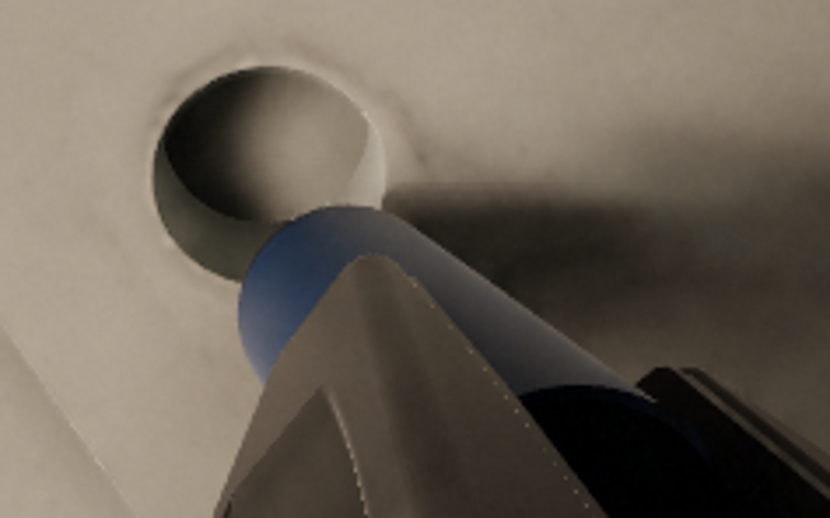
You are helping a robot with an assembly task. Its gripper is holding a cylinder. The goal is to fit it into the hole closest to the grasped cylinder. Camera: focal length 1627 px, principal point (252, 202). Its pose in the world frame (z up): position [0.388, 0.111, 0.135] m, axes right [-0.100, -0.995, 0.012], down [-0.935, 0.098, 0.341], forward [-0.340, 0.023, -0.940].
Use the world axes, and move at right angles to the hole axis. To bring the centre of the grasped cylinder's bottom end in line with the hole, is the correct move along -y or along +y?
+y
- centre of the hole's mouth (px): (268, 179)
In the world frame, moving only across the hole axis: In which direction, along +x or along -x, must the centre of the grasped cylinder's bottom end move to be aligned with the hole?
+x
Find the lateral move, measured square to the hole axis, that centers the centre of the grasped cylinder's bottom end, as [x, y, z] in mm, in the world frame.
[8.0, 4.5, 0.0]
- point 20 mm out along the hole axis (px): (275, 282)
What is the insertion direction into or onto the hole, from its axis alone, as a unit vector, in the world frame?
[0.00, 0.00, -1.00]
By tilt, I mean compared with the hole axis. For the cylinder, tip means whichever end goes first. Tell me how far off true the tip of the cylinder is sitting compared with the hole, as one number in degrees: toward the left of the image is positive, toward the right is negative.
9°
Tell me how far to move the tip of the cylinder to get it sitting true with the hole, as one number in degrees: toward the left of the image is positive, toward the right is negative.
-9°
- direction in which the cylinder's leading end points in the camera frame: [-0.14, -0.16, 0.98]
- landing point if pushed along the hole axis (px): (337, 271)
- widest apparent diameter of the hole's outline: 230 px
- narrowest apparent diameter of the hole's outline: 216 px
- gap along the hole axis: 7.3 mm
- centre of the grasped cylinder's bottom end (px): (343, 310)
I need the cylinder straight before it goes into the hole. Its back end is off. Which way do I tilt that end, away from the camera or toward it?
Away from the camera.
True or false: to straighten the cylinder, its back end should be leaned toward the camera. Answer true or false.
false
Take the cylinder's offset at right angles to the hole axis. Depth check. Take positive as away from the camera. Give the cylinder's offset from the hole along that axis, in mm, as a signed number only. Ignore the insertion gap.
+8.1
